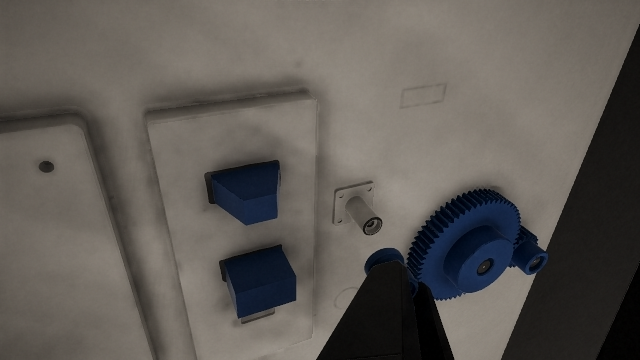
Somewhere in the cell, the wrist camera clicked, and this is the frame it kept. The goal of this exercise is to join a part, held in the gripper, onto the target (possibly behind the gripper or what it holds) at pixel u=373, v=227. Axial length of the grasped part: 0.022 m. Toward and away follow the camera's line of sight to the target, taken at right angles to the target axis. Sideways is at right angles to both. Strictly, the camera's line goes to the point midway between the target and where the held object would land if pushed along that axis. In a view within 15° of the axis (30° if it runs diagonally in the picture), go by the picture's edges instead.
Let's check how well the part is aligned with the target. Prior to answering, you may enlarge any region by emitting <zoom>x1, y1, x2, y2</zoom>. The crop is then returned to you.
<zoom>320, 190, 430, 300</zoom>
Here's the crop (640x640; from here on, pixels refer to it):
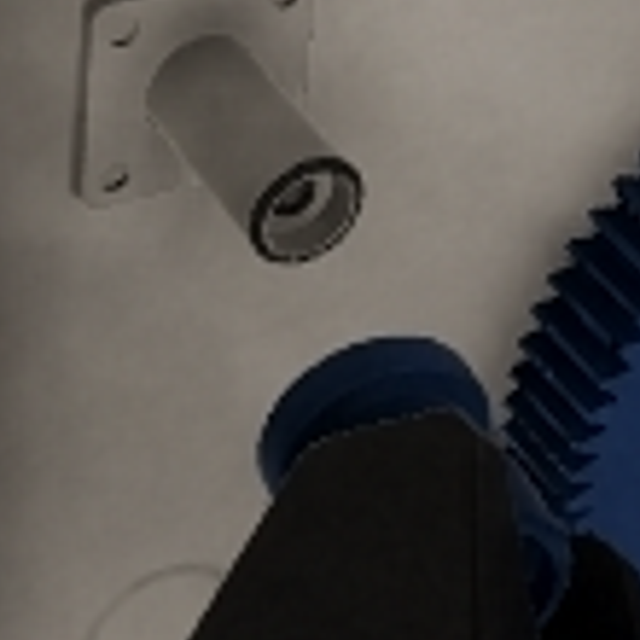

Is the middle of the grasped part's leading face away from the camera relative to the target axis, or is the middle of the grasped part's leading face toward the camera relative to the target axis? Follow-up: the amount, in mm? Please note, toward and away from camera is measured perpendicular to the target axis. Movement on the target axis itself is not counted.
away, 1.8 mm

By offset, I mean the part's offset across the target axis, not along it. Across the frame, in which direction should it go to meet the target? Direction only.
right

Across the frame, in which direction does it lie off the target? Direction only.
left
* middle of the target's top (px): (310, 215)
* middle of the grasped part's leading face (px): (364, 420)
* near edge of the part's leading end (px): (312, 358)
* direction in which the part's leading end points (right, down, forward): [-0.27, -0.52, 0.81]
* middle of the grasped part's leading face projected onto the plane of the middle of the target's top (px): (255, 284)
